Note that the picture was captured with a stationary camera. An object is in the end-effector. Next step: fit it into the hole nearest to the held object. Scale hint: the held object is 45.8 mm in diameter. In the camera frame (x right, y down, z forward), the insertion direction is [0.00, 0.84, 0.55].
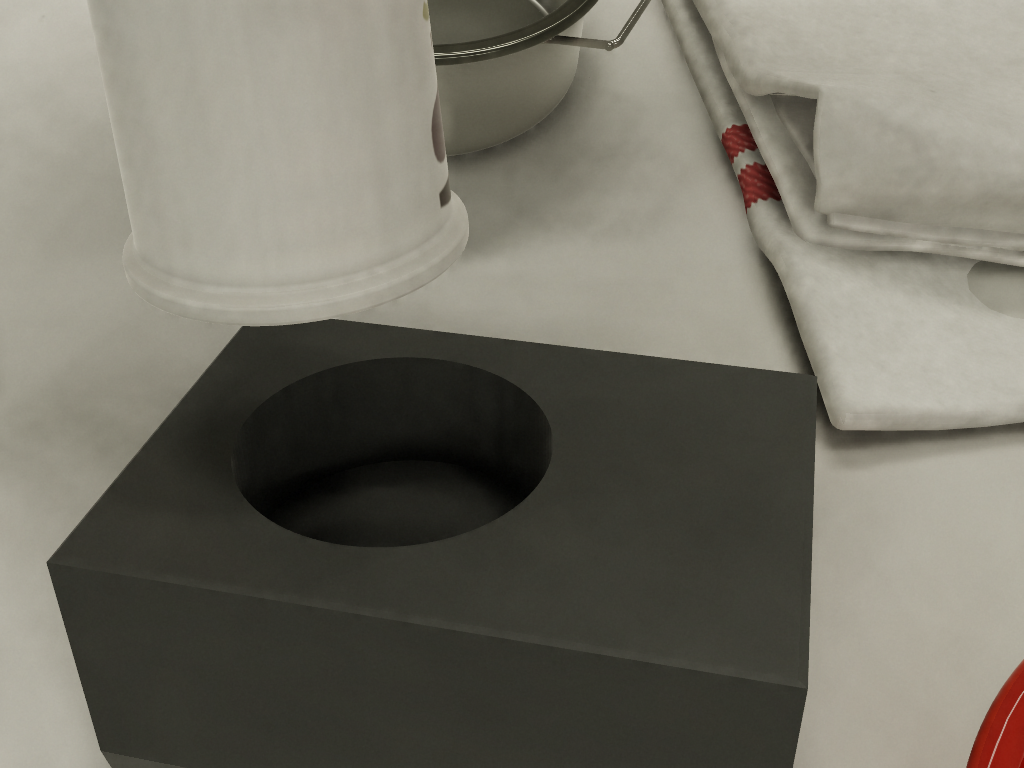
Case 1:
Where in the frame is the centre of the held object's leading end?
x=300, y=245

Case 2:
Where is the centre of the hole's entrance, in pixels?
x=393, y=441

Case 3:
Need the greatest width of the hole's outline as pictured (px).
322 px

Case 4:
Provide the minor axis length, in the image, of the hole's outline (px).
188 px

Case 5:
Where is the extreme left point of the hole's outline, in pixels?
x=231, y=457

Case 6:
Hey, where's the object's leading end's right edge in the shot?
x=468, y=226

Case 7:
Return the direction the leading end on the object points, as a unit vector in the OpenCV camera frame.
[0.05, 0.85, 0.53]

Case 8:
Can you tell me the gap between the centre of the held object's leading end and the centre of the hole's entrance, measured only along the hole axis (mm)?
32 mm

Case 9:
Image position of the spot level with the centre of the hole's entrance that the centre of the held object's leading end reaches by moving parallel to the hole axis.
x=321, y=438

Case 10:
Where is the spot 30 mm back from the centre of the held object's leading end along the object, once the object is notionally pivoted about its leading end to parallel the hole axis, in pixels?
x=275, y=22

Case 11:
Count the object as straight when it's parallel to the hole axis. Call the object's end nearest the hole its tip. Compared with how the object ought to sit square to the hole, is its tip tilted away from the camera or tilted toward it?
Toward it

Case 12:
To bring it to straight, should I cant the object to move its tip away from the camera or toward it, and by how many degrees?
Tip away from the camera, 2°

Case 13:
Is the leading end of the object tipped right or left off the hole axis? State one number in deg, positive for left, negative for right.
-3

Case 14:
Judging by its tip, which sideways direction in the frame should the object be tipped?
Left

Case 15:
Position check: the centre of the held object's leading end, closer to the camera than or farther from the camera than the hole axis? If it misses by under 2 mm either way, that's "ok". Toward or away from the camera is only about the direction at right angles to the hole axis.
Farther

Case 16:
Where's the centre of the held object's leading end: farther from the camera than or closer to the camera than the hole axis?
Farther

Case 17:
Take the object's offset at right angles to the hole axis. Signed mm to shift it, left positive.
-11 mm
